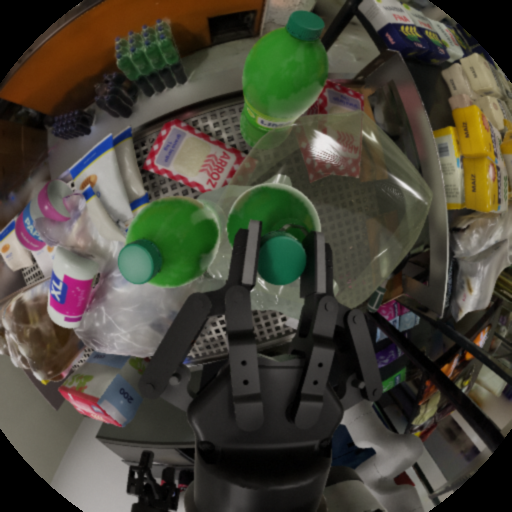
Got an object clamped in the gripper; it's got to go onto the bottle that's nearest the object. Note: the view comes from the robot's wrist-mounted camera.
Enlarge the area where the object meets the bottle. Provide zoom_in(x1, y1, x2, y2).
zoom_in(230, 190, 350, 310)
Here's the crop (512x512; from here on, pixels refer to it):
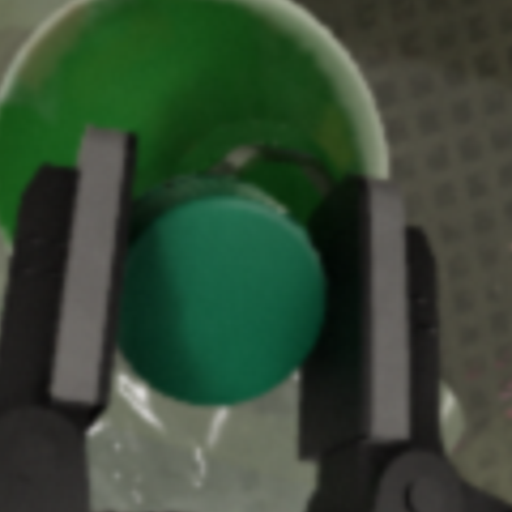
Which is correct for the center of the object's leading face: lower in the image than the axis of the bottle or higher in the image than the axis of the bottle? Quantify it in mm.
5.9 mm lower
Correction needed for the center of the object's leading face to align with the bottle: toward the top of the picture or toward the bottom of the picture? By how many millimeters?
5.9 mm up
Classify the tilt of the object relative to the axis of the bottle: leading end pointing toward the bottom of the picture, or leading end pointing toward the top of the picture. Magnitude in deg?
1.8 degrees up
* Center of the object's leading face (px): (201, 275)
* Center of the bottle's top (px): (279, 230)
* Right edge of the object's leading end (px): (301, 274)
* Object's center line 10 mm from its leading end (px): (213, 293)
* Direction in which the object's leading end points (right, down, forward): [-0.07, -0.26, 0.96]
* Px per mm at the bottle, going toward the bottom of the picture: 6.2
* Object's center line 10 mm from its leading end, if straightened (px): (214, 291)
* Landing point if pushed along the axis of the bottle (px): (196, 268)
